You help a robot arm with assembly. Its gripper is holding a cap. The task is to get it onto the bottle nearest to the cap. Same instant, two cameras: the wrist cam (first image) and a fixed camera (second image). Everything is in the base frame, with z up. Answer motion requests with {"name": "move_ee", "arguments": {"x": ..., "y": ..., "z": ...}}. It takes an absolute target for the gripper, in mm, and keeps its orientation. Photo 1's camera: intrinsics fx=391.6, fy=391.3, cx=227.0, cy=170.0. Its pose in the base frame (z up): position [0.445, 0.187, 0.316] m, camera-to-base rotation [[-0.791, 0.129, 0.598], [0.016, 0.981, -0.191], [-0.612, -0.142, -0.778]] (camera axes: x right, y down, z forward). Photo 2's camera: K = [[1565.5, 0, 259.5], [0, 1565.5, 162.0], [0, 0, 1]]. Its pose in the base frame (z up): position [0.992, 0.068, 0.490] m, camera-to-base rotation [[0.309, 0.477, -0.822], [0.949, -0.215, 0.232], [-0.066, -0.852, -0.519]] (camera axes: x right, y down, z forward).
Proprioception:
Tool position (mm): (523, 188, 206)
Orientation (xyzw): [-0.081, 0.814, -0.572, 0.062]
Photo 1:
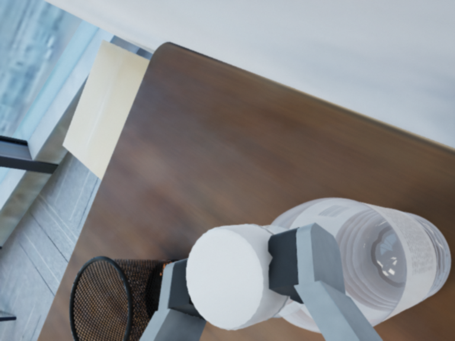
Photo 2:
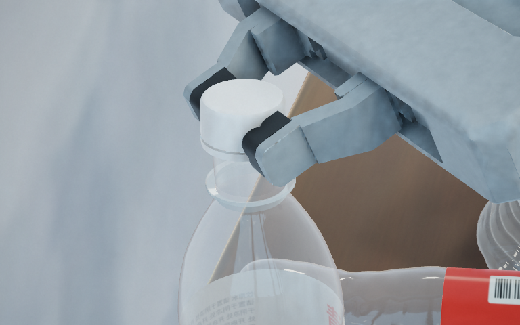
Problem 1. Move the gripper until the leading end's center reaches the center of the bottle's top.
{"name": "move_ee", "arguments": {"x": 525, "y": 189, "z": 192}}
